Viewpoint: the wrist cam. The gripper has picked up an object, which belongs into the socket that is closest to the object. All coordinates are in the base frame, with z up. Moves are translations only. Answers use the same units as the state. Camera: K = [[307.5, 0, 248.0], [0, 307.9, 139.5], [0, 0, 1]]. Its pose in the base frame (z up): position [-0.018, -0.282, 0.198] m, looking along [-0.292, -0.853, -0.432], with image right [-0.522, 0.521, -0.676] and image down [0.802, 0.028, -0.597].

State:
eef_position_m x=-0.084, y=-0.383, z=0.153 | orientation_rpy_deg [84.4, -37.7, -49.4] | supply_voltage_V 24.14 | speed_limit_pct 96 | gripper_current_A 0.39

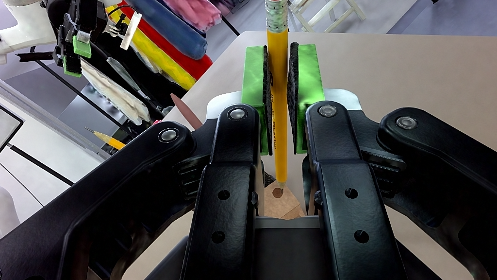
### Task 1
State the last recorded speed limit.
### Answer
96%
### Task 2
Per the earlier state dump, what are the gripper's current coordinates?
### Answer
x=-0.084, y=-0.383, z=0.153
